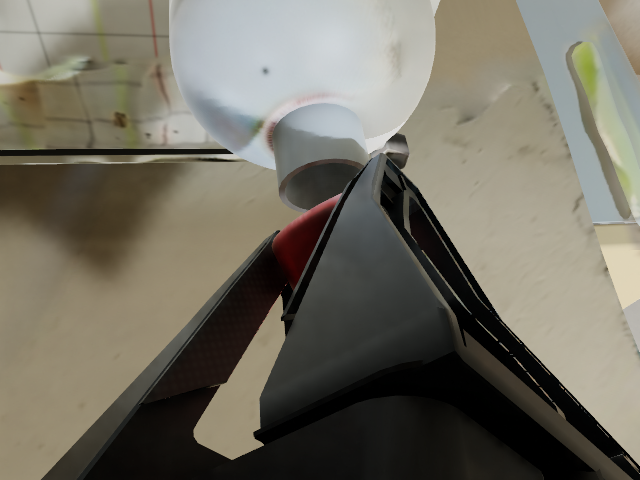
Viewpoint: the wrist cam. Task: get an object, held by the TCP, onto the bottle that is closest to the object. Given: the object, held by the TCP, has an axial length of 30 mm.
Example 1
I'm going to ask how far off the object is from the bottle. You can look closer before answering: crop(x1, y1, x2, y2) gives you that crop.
crop(200, 120, 410, 330)
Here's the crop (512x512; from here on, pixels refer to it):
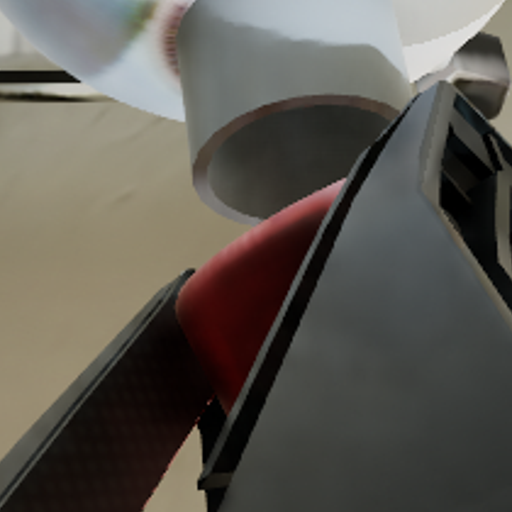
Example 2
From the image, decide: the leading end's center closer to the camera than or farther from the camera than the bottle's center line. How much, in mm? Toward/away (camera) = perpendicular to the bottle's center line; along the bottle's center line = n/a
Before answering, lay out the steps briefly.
Leading end at [311, 228], bottle at [308, 167]
Gap along the axis ≈ 11.2 mm
Pushed straight on, it lands at [294, 124]
Its miss has a component of 44.1 px closer to the camera
Scale that way ≈ 6.11 px/mm
Offset = 44.1 / 6.11 = 7.2 mm
Final answer: 7.2 mm closer
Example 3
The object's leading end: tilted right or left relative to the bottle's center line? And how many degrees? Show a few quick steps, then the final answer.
Leading end at [311, 228]
10 mm back along its center line: [366, 328]
If it were straight, that would be at [328, 328]
The difference has a component of 37.6 px right
At about 11.74 px/mm, that's 37.6 / 11.74 = 3.2 mm
Its tail end leans asin(3.2 / 10) = 19° that way, so its leading end points left
Final answer: 19° left
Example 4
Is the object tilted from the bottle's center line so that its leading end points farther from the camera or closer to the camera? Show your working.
If it were straight, the object would be seen about 59° from end-on
It's seen about 78° from end-on
Its tail end leans 78 - 59 = 19° farther from the camera, so its leading end points closer to the camera
Final answer: closer
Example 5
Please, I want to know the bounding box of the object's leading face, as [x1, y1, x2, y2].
[168, 142, 452, 307]
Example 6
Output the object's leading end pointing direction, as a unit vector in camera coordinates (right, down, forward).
[-0.47, -0.87, 0.17]
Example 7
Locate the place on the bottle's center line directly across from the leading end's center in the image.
[325, 267]
